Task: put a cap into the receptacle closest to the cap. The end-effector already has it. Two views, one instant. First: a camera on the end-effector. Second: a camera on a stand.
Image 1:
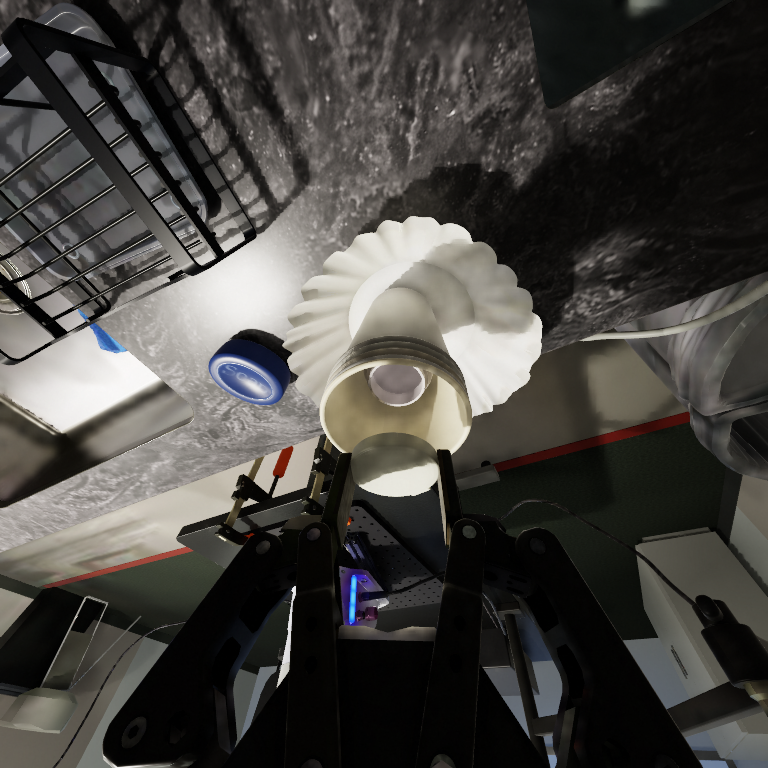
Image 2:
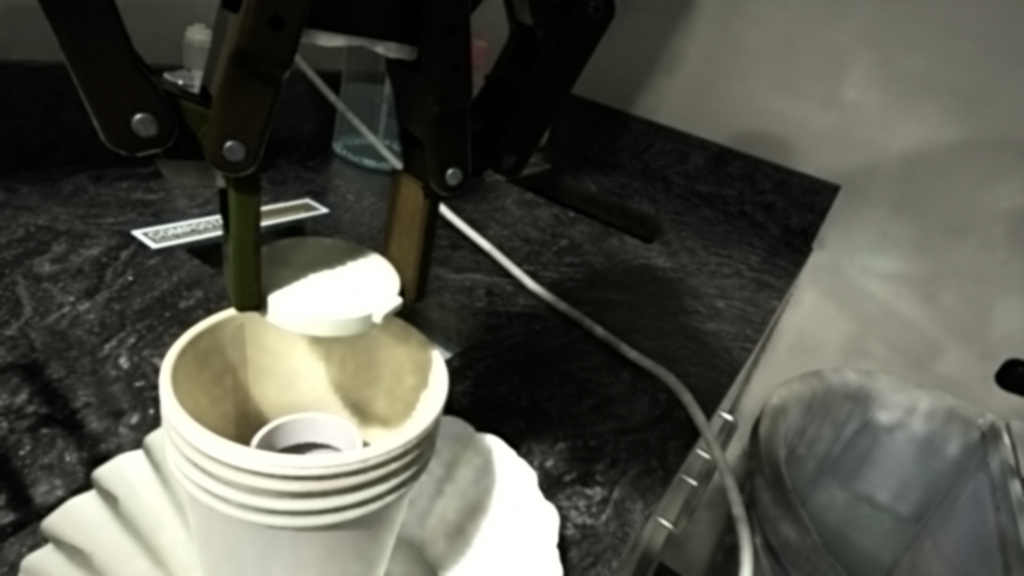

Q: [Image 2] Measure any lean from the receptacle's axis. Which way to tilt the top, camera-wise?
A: Away from the camera.
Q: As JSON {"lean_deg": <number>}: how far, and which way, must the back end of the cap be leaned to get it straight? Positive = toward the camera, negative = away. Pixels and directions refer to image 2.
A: {"lean_deg": -3.0}
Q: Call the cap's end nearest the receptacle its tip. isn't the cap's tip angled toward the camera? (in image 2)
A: no
